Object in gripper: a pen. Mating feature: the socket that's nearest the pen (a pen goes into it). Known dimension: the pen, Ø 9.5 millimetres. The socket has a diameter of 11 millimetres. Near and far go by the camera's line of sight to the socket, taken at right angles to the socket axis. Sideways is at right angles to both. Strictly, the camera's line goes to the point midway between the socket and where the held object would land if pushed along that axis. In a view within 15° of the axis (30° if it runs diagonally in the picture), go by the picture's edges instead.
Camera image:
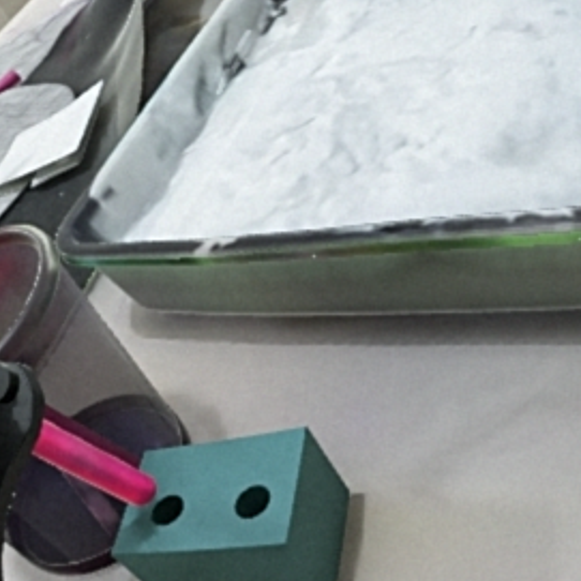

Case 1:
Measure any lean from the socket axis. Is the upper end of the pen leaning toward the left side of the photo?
Yes

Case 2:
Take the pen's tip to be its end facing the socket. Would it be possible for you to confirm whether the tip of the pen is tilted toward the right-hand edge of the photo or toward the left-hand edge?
It is tilted toward the right-hand edge.

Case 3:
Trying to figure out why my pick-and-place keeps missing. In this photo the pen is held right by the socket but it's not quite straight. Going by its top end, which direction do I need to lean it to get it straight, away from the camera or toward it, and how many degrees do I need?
Toward the camera, 8°

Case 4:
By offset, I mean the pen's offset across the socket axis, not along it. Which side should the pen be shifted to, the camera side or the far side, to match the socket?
The camera side, 3.0 mm.

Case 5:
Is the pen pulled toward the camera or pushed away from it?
pushed

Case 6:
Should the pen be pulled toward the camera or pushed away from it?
pulled
